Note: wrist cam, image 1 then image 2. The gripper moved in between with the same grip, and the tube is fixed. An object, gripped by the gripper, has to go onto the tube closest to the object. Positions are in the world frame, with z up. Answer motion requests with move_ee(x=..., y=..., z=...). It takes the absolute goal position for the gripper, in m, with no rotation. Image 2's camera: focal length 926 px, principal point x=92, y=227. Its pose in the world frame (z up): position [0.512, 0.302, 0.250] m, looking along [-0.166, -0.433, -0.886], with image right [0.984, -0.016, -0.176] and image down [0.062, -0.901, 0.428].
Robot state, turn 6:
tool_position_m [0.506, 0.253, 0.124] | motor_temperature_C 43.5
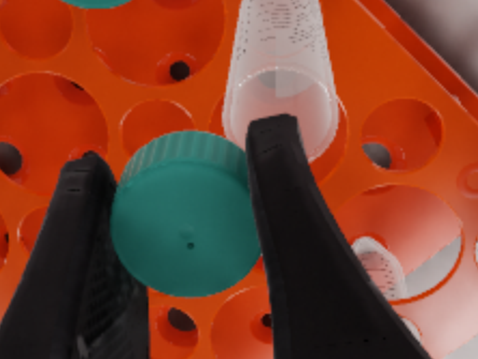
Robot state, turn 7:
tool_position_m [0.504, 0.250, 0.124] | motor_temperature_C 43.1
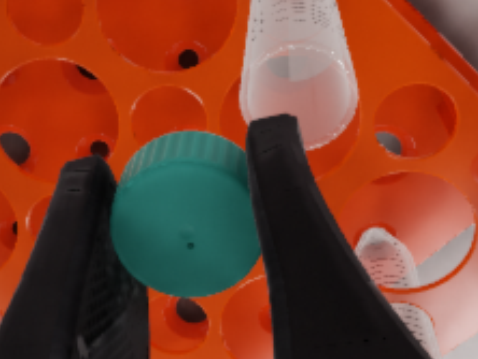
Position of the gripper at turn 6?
[0.506, 0.253, 0.124]

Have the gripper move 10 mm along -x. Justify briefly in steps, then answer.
Now at [0.504, 0.250, 0.124]
Move by [-0.010, 0.000, 0.000]
x: 0.504 - 0.010 = 0.494
y: 0.250 + 0.000 = 0.250
z: 0.124 + 0.000 = 0.124
Answer: move_ee(x=0.494, y=0.250, z=0.124)
